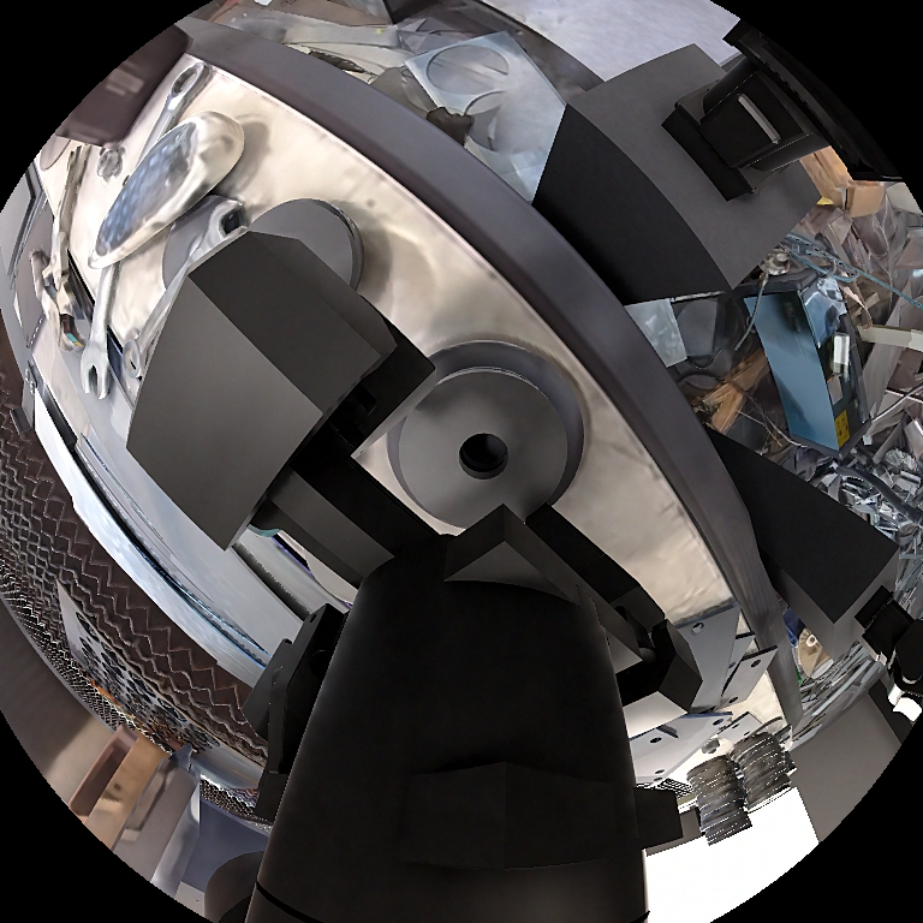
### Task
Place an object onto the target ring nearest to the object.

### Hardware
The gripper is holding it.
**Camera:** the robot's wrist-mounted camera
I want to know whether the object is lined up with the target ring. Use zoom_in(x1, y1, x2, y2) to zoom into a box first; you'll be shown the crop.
zoom_in(300, 330, 600, 630)
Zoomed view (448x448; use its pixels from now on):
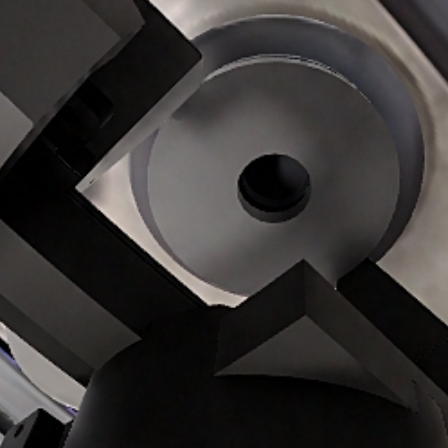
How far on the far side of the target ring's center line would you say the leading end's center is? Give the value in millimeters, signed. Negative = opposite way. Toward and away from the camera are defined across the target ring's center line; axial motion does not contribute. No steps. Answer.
-0.4
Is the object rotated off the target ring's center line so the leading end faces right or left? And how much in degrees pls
3 degrees left
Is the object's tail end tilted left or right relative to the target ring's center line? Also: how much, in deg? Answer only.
3 degrees right
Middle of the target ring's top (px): [275, 174]
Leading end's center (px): [273, 179]
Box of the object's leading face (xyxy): [152, 58, 393, 283]
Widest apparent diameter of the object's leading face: 241 px
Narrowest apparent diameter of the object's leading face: 224 px
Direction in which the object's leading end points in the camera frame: [0.02, -0.40, 0.92]
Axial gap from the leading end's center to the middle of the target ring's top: 6.7 mm
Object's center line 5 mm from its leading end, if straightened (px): [273, 184]
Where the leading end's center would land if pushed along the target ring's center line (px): [273, 173]
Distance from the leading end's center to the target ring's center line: 0.7 mm
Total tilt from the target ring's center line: 5 degrees
